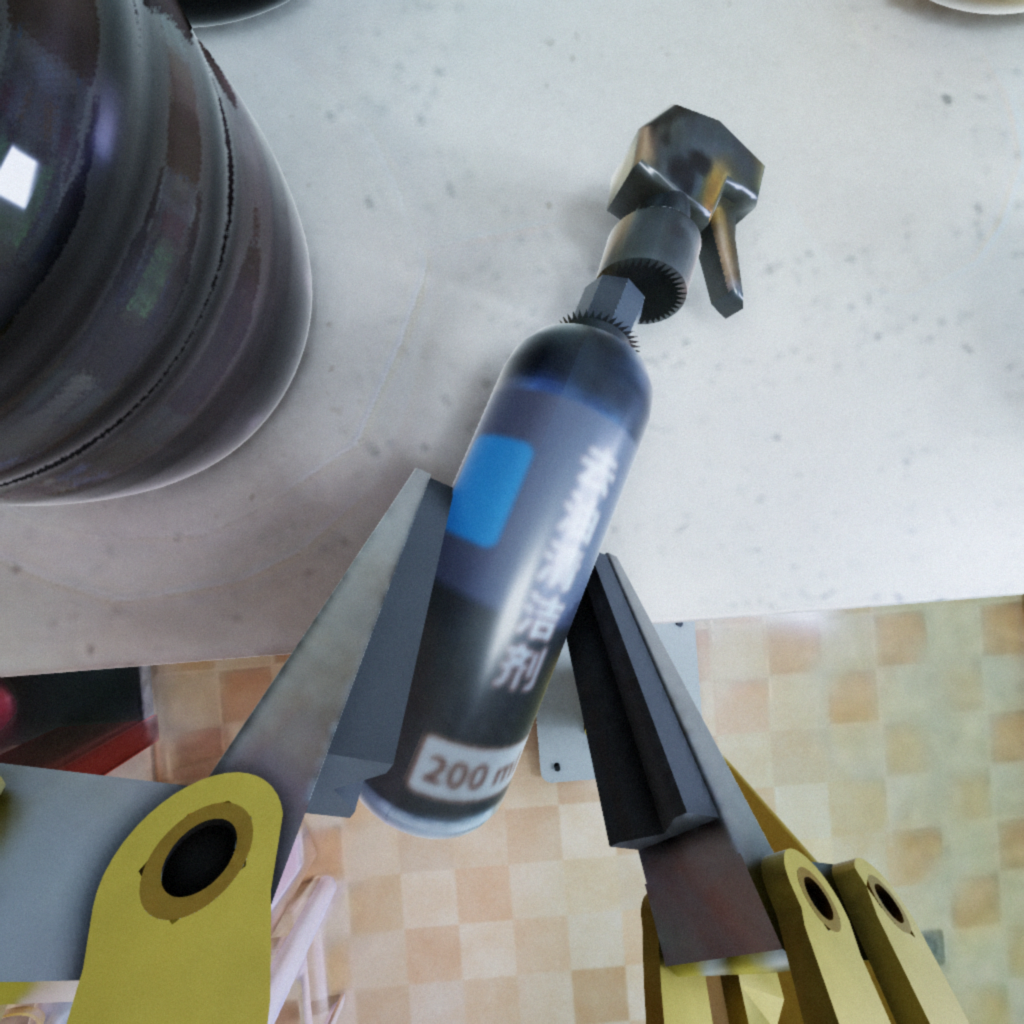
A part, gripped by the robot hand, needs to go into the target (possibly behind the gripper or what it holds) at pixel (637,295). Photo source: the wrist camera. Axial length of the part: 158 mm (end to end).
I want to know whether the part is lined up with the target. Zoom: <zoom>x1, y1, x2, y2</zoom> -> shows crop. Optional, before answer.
<zoom>440, 200, 800, 560</zoom>
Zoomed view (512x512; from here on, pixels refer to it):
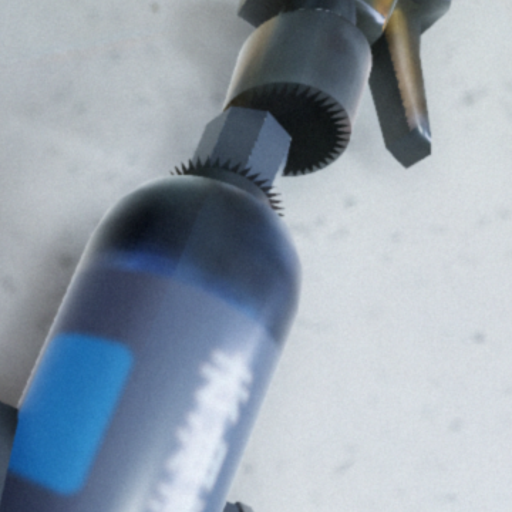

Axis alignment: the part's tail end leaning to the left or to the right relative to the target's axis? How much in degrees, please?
left, 5 degrees

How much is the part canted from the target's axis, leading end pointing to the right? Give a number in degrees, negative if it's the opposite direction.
5

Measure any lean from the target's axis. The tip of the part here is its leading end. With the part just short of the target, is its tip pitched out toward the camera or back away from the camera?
Back away from the camera

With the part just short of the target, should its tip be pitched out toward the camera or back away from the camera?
Out toward the camera
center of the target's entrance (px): [280, 136]
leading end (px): [246, 144]
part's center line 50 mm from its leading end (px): [167, 337]
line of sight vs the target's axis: 53 degrees
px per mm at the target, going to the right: 4.4
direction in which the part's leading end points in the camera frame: [0.38, -0.92, 0.07]
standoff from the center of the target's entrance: 3 mm
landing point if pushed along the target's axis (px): [250, 131]
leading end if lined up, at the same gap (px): [276, 149]
